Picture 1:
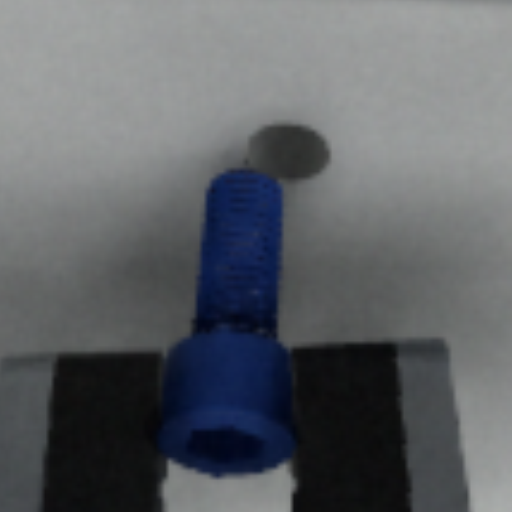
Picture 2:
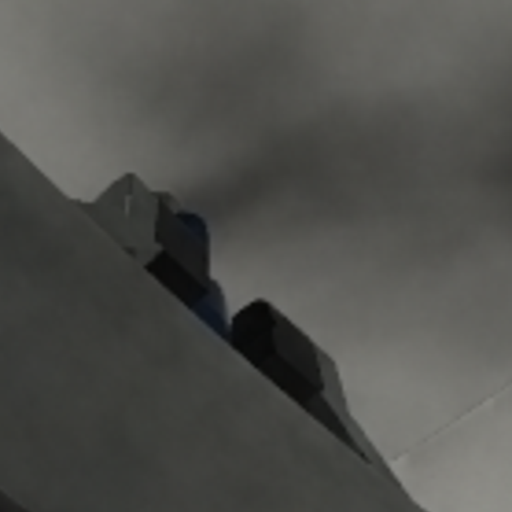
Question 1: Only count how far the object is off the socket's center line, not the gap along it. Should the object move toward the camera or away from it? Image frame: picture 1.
toward
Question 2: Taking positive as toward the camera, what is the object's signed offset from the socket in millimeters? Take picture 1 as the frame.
-2.6 mm
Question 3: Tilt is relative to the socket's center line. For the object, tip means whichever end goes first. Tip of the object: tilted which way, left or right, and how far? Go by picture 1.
2° to the left
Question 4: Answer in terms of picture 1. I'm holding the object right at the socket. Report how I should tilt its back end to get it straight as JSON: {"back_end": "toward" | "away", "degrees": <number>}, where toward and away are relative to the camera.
{"back_end": "toward", "degrees": 4}
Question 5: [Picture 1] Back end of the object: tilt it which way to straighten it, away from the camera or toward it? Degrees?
Toward the camera, 4°
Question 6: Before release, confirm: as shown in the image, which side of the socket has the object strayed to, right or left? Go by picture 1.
Left
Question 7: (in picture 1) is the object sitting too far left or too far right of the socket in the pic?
too far left
